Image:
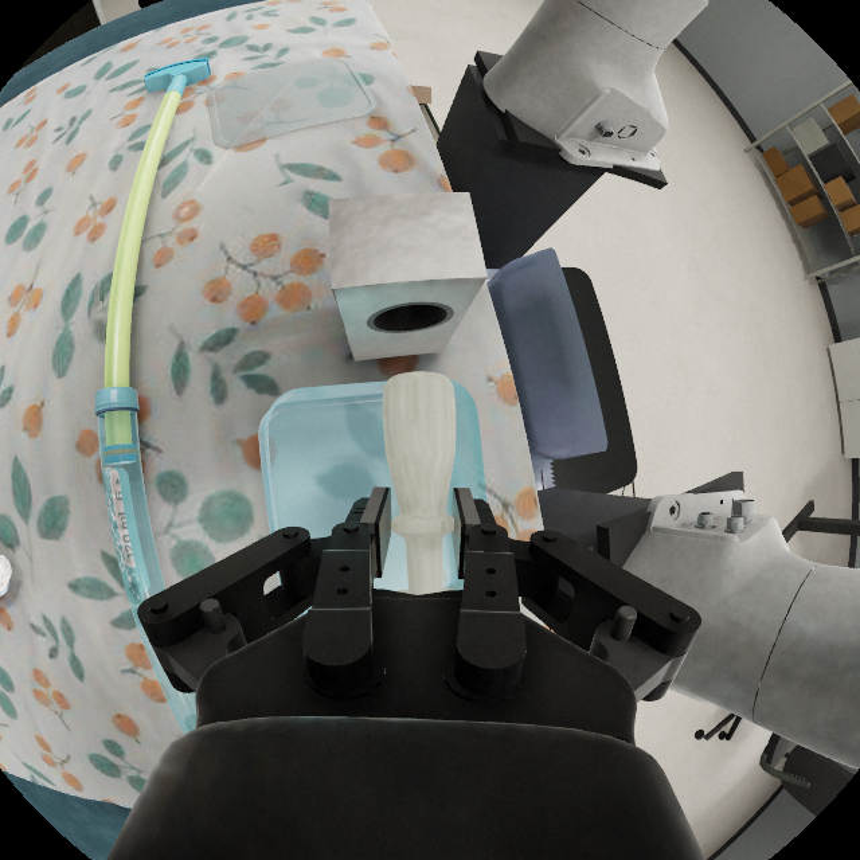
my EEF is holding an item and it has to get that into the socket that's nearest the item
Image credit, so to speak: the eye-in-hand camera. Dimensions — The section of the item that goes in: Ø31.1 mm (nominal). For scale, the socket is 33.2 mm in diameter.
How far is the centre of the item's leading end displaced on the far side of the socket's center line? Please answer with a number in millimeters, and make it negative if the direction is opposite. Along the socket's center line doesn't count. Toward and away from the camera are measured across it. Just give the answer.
0

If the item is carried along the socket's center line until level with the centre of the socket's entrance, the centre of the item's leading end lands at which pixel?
[410, 319]

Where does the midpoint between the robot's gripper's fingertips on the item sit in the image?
[421, 515]

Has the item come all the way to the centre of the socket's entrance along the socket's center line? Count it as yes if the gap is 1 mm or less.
no

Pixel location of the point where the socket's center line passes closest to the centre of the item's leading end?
[418, 380]

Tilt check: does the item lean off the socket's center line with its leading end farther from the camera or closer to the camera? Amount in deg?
farther, 8 degrees

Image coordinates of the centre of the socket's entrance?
[410, 319]

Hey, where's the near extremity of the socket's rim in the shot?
[408, 305]

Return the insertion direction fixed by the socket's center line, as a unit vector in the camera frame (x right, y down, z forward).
[-0.13, -0.99, 0.05]

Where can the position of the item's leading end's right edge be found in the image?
[450, 379]

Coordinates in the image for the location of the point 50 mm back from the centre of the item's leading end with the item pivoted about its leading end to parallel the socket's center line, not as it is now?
[433, 496]

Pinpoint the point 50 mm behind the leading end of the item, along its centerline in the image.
[422, 498]

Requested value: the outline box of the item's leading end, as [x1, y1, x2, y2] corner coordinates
[385, 370, 450, 390]

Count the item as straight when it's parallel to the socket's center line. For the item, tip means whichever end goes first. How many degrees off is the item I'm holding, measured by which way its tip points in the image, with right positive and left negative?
5°

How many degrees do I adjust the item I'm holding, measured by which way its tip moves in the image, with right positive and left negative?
-5°

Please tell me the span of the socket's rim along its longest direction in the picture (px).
74 px

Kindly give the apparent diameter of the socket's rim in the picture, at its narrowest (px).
25 px

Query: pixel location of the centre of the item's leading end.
[418, 380]
